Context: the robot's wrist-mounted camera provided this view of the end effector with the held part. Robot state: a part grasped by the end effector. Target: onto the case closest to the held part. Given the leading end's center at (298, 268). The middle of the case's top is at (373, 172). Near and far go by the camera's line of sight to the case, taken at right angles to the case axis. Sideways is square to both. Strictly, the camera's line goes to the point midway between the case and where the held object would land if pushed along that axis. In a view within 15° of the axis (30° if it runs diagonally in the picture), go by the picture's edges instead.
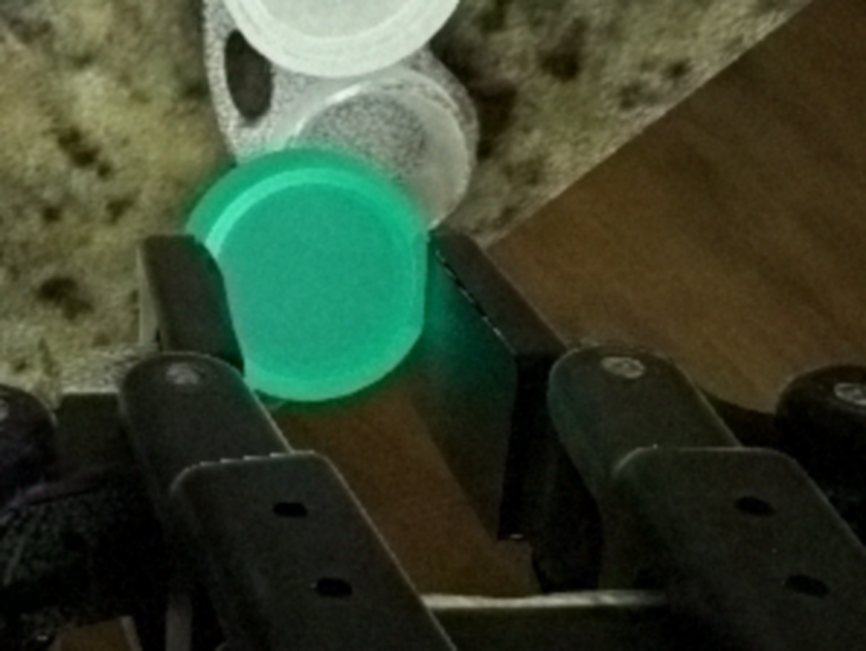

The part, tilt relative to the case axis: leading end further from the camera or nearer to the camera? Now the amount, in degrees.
Further, 22 degrees
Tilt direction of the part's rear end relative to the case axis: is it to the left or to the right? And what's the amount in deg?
Right, 9 degrees
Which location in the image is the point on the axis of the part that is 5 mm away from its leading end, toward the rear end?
(307, 276)
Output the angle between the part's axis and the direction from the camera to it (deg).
16 degrees
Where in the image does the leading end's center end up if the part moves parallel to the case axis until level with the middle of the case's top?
(275, 200)
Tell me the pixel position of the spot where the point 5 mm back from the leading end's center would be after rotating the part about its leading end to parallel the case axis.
(306, 292)
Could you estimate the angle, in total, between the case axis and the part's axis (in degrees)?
24 degrees
